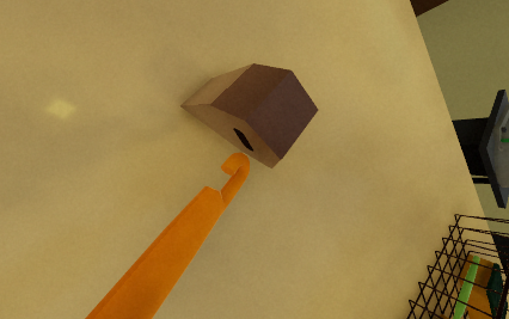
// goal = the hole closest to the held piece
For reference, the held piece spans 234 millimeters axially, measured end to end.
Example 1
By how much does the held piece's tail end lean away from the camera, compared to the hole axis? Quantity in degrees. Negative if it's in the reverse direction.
-23
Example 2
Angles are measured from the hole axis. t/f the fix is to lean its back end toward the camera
false
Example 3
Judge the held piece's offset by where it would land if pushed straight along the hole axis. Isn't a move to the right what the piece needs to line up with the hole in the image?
No
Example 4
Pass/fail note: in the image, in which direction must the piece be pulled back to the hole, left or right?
Left
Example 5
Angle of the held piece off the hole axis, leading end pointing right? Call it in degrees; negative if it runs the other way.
-1
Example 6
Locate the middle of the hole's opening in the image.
[243, 140]
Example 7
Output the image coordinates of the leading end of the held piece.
[246, 158]
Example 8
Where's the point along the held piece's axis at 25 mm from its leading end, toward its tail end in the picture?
[214, 199]
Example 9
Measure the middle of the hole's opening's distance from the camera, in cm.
9.0 cm
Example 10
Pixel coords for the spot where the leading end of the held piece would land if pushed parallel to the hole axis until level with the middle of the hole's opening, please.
[253, 150]
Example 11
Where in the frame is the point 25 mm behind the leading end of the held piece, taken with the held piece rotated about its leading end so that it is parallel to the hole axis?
[210, 201]
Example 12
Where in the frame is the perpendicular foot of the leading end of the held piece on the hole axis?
[236, 148]
